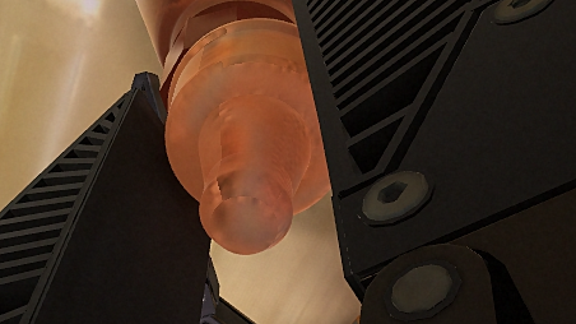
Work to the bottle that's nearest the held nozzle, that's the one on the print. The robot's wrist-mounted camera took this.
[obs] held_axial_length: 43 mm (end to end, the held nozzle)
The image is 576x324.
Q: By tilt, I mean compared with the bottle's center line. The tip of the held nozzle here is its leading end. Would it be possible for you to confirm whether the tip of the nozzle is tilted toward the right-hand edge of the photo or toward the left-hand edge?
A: It is tilted toward the right-hand edge.

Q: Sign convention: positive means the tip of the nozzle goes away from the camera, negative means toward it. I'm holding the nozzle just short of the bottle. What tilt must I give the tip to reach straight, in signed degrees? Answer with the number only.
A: -9

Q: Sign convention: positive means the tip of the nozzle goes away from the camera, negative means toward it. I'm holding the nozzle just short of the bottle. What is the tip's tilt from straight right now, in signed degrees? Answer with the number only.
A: 9

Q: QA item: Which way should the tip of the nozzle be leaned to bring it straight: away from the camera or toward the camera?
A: The tip should be leaned 9° toward the camera.

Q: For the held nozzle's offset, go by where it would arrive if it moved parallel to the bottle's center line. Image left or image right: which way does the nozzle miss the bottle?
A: Image right

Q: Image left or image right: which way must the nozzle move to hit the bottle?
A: Image left

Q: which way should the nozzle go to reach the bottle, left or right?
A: left
